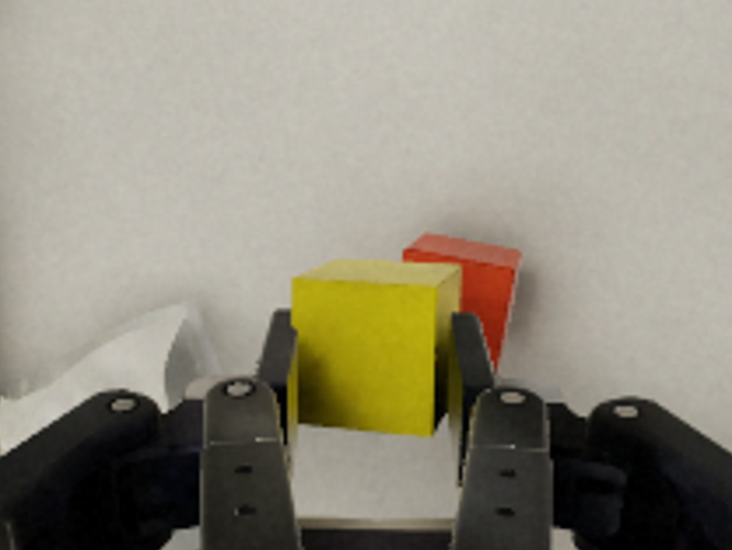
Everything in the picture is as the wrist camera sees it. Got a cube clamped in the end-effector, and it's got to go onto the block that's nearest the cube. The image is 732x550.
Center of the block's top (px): (449, 312)
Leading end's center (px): (395, 326)
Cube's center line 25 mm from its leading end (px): (367, 352)
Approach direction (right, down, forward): [0.16, -0.23, 0.96]
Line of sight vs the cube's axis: 17.8 degrees
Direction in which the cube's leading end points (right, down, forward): [0.17, -0.20, 0.97]
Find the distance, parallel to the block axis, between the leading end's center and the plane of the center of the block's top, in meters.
Unclear from this far: about 0.0250 to 0.0490 m. A closer look would help.
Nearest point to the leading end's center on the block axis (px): (427, 343)
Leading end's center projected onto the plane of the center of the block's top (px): (421, 298)
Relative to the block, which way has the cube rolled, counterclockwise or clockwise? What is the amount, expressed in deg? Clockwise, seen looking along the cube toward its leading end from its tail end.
Counterclockwise, 7.9 degrees
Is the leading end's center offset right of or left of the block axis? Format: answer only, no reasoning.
Left
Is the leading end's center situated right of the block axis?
No
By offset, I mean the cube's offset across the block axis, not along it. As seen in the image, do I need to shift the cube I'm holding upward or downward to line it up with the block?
downward
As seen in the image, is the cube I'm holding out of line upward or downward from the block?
upward
